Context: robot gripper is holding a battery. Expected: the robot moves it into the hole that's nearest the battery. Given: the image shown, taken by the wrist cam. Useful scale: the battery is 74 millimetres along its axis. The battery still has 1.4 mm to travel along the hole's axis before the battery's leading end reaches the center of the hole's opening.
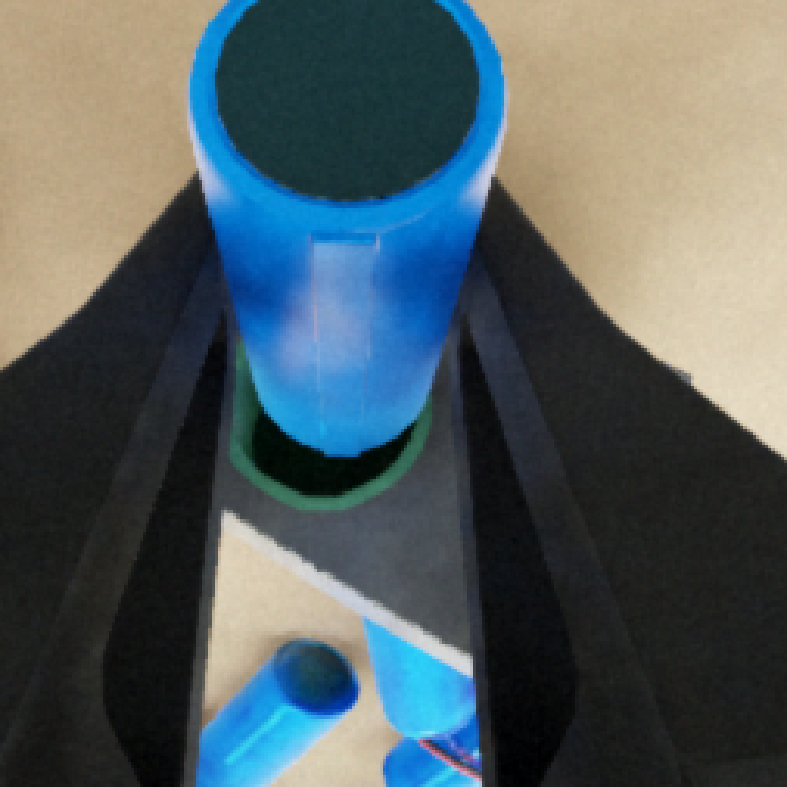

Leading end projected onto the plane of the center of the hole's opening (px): (343, 375)
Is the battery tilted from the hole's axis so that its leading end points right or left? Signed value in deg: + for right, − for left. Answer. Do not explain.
-3
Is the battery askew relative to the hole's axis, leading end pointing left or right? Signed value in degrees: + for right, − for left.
-3
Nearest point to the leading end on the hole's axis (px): (322, 402)
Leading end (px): (343, 372)
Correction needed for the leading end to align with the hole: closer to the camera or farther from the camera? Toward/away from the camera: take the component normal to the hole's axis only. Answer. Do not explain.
Closer
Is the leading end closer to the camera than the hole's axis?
No
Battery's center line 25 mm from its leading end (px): (343, 311)
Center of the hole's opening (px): (323, 405)
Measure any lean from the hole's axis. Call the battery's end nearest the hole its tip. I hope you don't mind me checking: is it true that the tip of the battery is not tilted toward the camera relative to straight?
Yes
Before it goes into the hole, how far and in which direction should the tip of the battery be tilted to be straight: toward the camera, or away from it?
3° toward the camera
